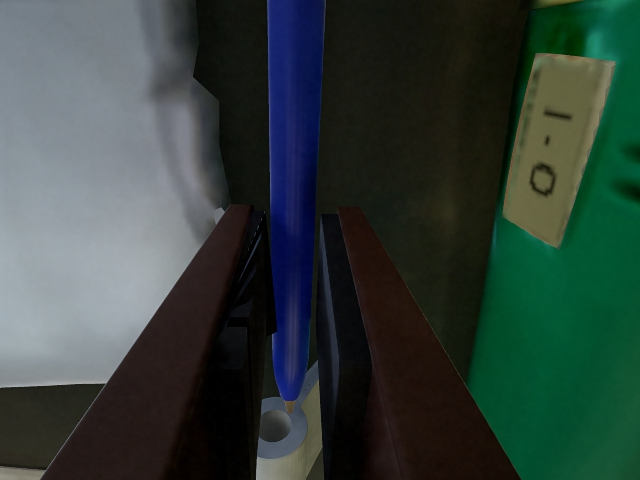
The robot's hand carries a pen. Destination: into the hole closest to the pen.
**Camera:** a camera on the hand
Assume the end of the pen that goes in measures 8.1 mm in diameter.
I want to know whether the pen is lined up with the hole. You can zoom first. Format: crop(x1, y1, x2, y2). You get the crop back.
crop(210, 320, 340, 450)
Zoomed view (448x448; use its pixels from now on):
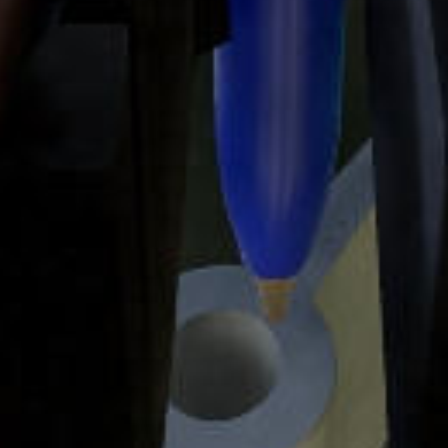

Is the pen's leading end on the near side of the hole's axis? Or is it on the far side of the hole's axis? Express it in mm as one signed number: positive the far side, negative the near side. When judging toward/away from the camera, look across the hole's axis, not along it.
+1.4

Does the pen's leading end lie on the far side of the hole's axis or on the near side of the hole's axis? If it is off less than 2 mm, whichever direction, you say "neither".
neither

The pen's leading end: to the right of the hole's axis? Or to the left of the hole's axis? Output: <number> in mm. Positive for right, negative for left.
+4.0

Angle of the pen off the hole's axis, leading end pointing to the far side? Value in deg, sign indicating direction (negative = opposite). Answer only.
0
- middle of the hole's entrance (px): (219, 362)
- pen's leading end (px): (274, 326)
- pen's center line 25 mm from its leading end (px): (278, 68)
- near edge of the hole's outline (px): (219, 422)
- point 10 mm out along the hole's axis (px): (216, 268)
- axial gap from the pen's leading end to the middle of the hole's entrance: 1.6 mm
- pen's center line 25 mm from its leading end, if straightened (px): (274, 67)
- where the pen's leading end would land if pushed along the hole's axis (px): (274, 341)
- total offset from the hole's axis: 4.3 mm
